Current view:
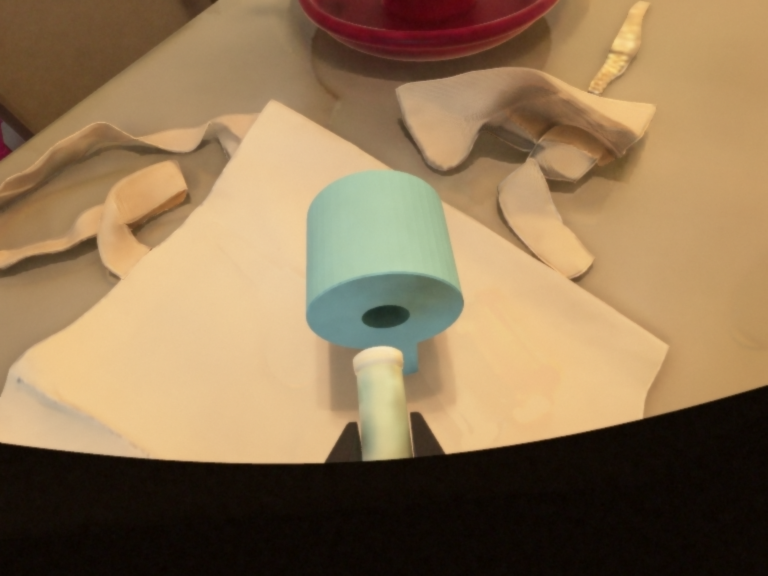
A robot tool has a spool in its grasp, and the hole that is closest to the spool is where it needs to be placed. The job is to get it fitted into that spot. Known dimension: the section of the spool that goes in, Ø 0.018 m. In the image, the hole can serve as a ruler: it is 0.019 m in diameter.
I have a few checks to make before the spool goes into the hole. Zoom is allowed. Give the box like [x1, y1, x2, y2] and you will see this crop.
[250, 270, 470, 490]
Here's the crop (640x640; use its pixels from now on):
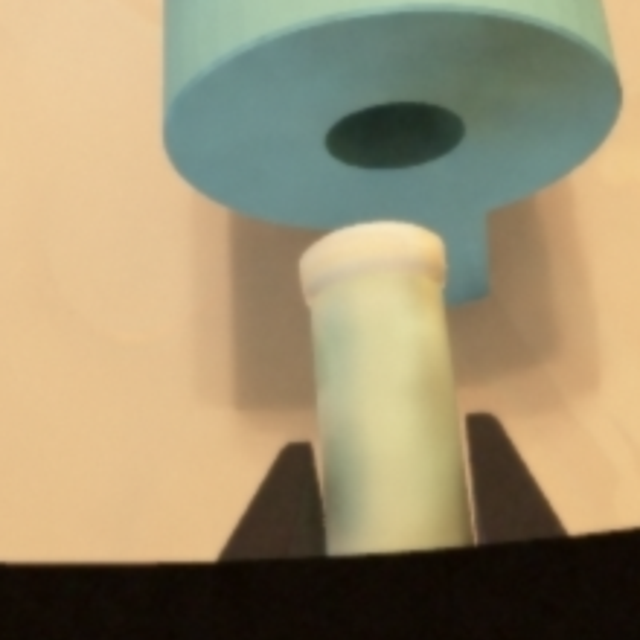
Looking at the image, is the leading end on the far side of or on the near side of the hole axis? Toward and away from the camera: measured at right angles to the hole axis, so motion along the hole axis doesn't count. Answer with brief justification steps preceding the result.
Leading end at (371, 249), hole at (395, 137)
Gap along the axis ≈ 16.6 mm
Pushed straight in, it lands at (360, 133)
Its miss has a component of 7.5 px to the near side
Scale that way ≈ 3.54 px/mm
Offset = 7.5 / 3.54 = 2.1 mm
=> Near side
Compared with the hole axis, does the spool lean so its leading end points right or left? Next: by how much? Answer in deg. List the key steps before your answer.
Leading end at (371, 249)
30 mm back along its center line: (395, 496)
If it were straight, that would be at (393, 497)
The difference has a component of 2.0 px right
At about 8.9 px/mm, that's 2.0 / 8.9 = 0.2 mm
Its back end leans asin(0.2 / 30) = 0° that way
=> 0°
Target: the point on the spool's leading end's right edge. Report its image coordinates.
(442, 241)
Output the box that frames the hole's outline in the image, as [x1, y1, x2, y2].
[324, 102, 465, 169]
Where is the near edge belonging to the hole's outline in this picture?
(392, 102)
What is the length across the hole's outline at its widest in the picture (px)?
141
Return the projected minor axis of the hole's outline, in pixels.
66
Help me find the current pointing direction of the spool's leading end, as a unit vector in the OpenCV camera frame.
[-0.10, -0.84, 0.54]
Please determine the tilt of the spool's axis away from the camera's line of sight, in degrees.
67
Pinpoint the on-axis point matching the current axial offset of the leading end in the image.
(407, 252)
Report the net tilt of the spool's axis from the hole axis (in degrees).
1
